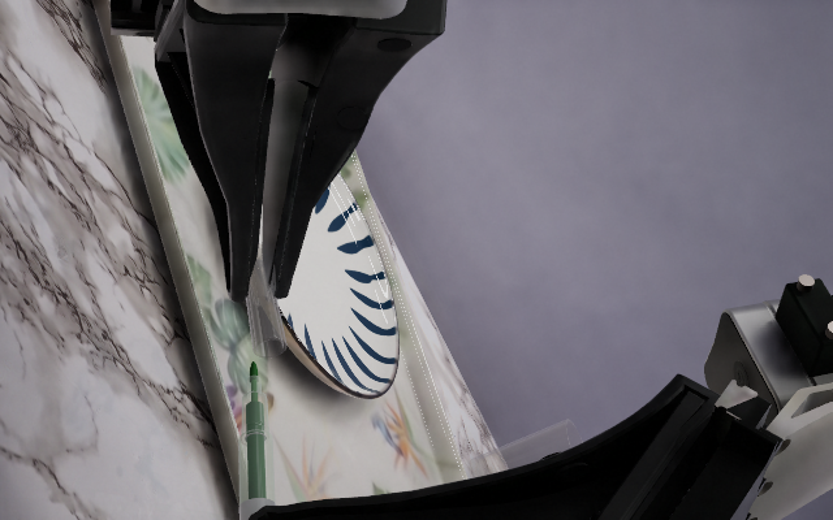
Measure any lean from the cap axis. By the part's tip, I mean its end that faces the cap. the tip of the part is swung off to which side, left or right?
right
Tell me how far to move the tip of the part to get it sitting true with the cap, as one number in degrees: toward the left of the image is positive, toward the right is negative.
5.8°
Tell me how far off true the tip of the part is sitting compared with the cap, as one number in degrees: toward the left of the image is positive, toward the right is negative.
-5.8°
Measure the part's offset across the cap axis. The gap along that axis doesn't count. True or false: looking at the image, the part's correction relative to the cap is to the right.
True
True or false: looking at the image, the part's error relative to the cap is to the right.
False
